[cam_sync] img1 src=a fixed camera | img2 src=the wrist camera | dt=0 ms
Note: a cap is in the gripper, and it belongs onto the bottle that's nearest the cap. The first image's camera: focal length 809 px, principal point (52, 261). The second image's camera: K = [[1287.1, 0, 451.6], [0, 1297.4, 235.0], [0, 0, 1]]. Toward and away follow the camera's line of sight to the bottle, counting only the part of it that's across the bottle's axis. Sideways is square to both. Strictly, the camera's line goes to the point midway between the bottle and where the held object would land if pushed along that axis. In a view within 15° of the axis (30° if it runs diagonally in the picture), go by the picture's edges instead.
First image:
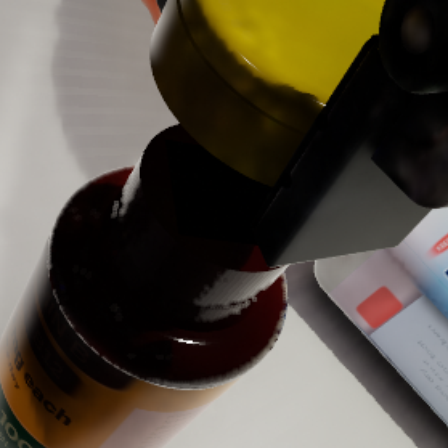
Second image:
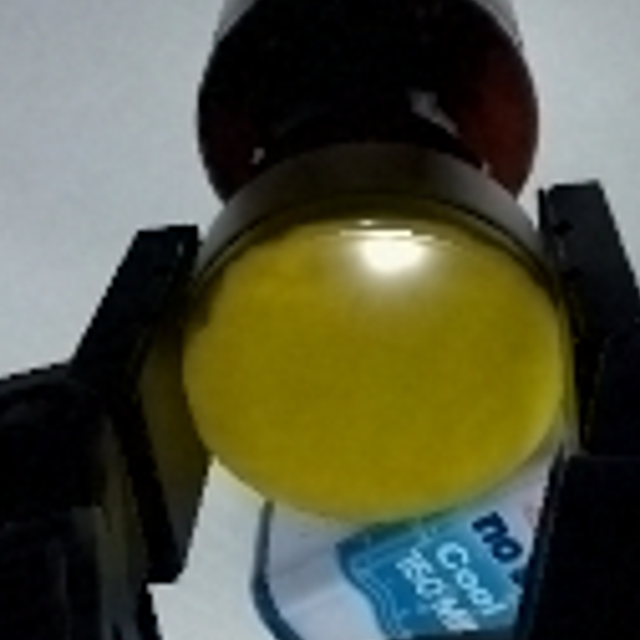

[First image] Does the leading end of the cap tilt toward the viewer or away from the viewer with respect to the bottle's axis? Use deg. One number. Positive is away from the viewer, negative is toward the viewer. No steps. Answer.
-1
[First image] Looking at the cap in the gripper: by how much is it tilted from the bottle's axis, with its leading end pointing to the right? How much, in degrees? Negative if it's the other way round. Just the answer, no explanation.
-1
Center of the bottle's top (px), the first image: (227, 192)
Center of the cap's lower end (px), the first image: (273, 88)
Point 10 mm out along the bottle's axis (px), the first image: (253, 156)
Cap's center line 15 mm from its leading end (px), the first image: (330, 10)
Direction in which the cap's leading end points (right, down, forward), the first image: [-0.29, 0.53, 0.80]
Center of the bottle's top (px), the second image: (369, 220)
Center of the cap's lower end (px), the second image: (373, 300)
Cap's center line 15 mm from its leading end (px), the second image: (374, 386)
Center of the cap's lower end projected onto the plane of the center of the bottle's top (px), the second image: (373, 191)
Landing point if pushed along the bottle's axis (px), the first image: (204, 188)
